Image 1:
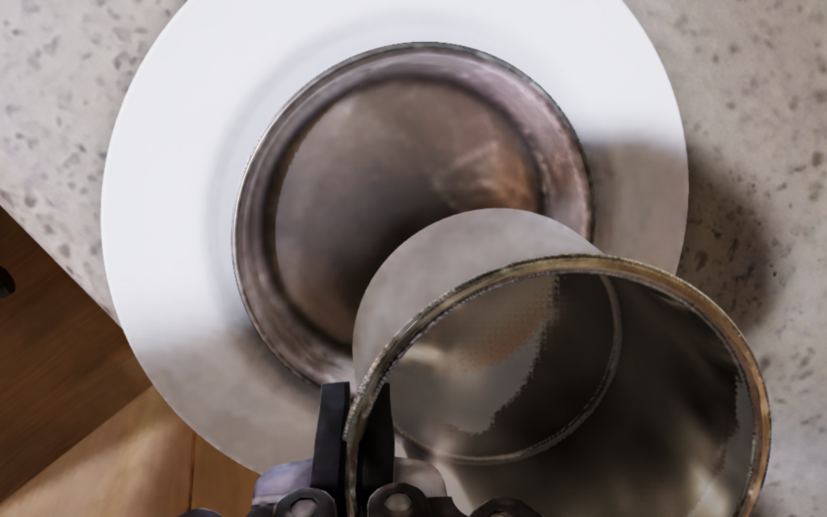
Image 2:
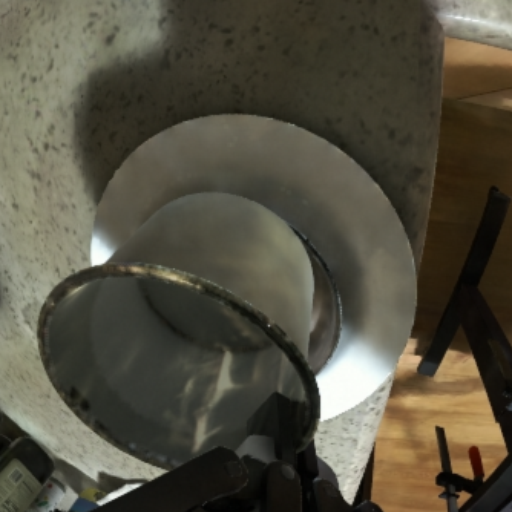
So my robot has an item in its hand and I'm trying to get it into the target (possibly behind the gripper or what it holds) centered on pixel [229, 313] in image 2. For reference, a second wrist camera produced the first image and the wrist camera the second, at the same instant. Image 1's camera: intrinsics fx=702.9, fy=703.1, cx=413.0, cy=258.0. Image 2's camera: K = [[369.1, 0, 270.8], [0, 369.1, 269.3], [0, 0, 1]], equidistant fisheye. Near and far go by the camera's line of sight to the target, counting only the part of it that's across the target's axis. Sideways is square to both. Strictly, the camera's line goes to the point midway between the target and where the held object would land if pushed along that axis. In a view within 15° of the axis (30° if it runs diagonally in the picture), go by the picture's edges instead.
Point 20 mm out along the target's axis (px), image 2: (216, 330)
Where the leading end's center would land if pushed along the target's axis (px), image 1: (465, 316)
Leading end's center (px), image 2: (220, 280)
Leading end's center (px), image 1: (489, 341)
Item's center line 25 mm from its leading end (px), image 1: (506, 372)
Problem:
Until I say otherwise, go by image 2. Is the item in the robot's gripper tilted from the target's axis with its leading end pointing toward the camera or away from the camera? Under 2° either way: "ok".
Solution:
ok
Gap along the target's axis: 25.2 mm
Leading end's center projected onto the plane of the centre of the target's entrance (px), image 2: (236, 262)
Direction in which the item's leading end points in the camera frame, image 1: [-0.10, -0.25, 0.96]
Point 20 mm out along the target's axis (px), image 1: (443, 253)
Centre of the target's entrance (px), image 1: (426, 239)
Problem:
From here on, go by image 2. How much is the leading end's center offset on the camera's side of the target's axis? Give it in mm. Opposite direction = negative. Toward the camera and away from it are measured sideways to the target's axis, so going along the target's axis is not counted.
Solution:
30.5
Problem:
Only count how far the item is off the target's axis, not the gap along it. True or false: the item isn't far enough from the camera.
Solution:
True
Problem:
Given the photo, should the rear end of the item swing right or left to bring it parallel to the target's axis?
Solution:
Left
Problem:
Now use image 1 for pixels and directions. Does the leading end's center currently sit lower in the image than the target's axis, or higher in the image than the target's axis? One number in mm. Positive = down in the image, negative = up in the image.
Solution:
30.4
